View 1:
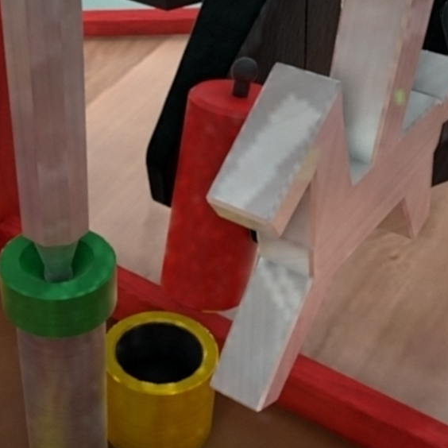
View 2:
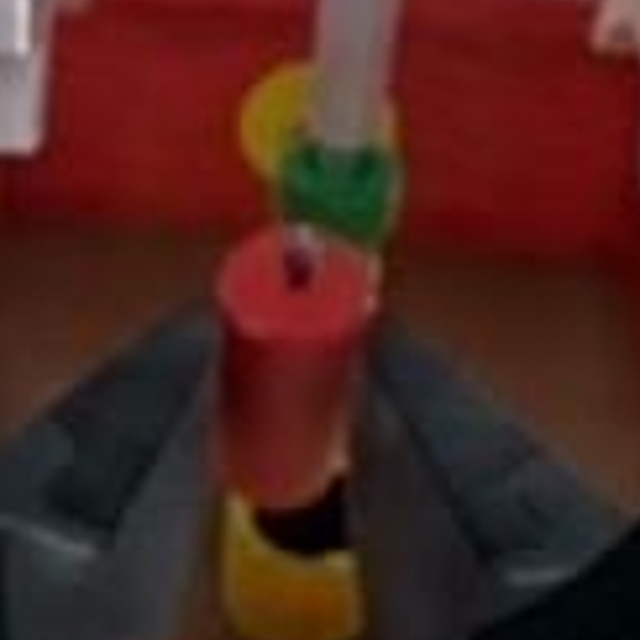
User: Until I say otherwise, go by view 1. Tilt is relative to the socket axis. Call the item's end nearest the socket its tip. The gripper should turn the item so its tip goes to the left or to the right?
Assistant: So the tip goes to the right.

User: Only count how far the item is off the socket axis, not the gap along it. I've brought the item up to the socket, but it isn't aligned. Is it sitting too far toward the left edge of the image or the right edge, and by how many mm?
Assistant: The right edge, 6 mm

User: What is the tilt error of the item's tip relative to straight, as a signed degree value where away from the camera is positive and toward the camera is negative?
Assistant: -9°

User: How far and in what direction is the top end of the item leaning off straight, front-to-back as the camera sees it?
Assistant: 9° away from the camera
